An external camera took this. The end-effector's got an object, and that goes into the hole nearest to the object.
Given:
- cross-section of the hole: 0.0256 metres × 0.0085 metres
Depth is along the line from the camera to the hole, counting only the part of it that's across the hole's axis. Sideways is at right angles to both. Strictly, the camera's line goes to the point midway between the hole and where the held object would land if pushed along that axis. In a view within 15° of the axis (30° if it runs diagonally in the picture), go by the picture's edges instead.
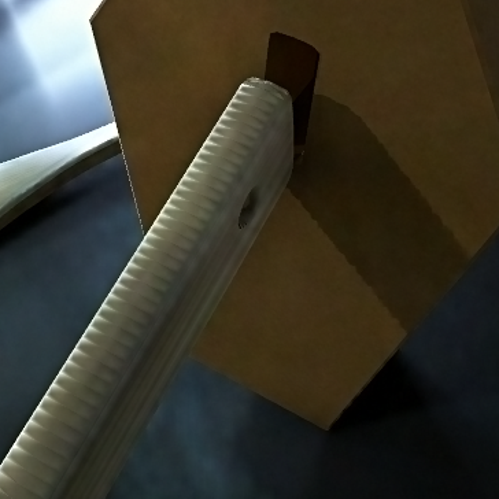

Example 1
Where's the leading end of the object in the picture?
[276, 119]

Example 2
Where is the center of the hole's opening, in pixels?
[286, 102]

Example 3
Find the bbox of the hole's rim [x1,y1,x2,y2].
[256, 28, 320, 169]

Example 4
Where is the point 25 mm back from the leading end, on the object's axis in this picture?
[196, 242]

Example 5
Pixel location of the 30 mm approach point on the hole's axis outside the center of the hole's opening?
[188, 220]

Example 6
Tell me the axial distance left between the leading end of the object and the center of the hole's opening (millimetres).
3

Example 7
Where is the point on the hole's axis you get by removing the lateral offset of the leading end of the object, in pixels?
[278, 111]

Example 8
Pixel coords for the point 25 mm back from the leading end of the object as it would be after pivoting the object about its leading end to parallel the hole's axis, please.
[195, 217]

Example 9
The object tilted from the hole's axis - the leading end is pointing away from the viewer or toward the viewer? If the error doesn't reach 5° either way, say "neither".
toward

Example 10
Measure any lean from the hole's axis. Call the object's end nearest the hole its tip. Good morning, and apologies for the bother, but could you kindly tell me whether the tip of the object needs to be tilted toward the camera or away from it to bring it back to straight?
Away

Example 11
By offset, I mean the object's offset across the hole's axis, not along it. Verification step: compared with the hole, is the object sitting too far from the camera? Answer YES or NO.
YES

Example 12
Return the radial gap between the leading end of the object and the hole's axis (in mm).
2
